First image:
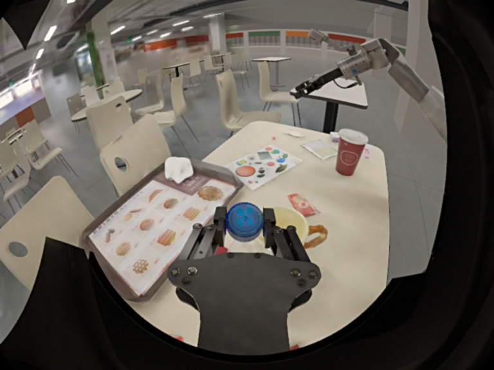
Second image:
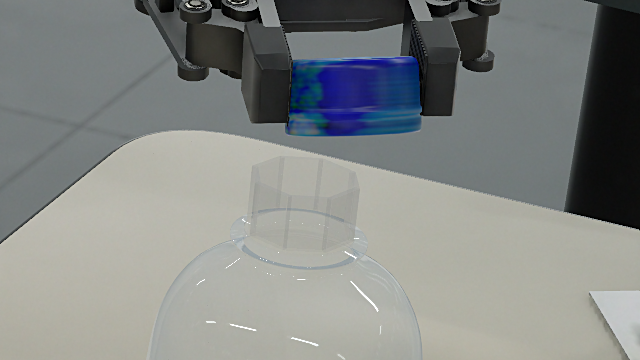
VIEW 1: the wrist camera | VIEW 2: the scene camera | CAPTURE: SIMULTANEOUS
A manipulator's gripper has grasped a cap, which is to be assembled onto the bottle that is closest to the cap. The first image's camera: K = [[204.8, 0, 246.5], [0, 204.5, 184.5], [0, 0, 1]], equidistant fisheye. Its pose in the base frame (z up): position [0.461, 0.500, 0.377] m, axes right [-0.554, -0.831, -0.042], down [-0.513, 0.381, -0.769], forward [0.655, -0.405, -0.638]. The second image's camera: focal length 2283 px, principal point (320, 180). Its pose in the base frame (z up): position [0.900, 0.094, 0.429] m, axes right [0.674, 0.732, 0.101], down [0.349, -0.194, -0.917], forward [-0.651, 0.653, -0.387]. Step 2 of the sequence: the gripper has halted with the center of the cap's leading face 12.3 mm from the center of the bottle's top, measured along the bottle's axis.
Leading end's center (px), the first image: (244, 225)
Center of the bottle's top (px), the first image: (255, 235)
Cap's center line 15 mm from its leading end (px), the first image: (244, 219)
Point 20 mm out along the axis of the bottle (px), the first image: (255, 221)
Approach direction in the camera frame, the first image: [0.04, 0.77, 0.64]
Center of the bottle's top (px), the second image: (305, 177)
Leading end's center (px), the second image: (353, 132)
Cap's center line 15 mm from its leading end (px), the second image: (351, 67)
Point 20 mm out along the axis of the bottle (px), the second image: (314, 96)
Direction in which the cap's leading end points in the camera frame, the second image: [0.03, 1.00, 0.07]
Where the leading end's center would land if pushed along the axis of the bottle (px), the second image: (347, 181)
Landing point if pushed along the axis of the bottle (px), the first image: (245, 233)
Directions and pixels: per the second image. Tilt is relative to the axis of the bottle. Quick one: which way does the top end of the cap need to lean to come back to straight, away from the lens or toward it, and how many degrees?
Toward the lens, 19°
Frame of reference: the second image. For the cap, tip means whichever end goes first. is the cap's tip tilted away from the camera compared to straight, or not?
no
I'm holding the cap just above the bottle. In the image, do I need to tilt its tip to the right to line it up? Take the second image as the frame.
No
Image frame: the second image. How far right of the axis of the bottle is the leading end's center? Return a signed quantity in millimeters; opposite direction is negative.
10
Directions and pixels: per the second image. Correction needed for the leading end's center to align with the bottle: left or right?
Left
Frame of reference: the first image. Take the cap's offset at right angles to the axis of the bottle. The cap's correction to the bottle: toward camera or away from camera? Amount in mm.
Toward camera, 2 mm.
